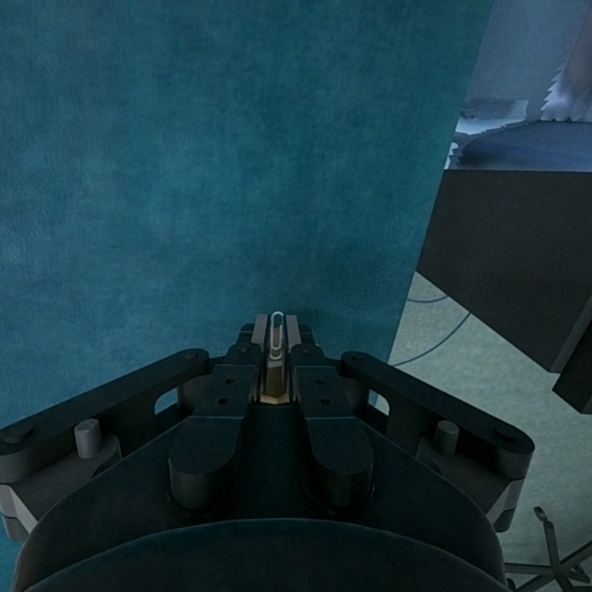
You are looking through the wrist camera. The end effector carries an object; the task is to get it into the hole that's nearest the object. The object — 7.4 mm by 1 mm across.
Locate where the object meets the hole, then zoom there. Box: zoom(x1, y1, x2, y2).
zoom(230, 290, 330, 390)
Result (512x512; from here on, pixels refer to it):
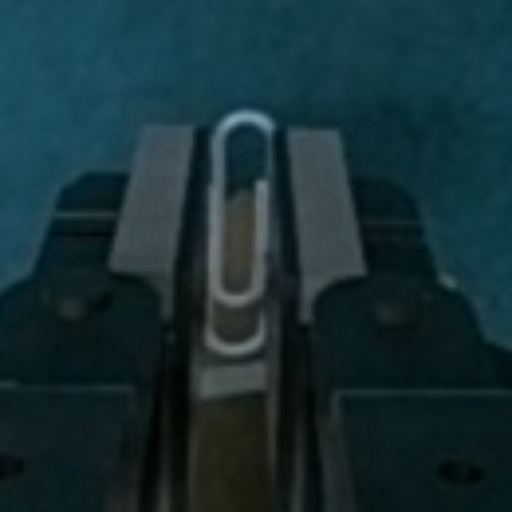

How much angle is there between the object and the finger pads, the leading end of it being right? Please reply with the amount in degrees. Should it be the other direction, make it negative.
0

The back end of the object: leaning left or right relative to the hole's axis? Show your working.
Leading end at (235, 354)
20 mm back along its center line: (240, 184)
If it were straight, that would be at (202, 188)
The difference has a component of 37.3 px right
At about 10.01 px/mm, that's 37.3 / 10.01 = 3.7 mm
Its back end leans asin(3.7 / 20) = 11° that way, so its leading end points left
So: Right

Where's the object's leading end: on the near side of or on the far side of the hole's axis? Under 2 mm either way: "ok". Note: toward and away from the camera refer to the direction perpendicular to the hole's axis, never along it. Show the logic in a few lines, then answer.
Leading end at (235, 354), hole at (241, 377)
Gap along the axis ≈ 0.8 mm
Pushed straight in, it lands at (236, 360)
Its miss has a component of 17.9 px to the far side
Scale that way ≈ 5.47 px/mm
Offset = 17.9 / 5.47 = 3.3 mm
So: Far side
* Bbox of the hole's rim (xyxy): [191, 360, 292, 395]
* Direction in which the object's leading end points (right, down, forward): [-0.05, 0.93, 0.37]
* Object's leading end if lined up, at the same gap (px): (240, 371)
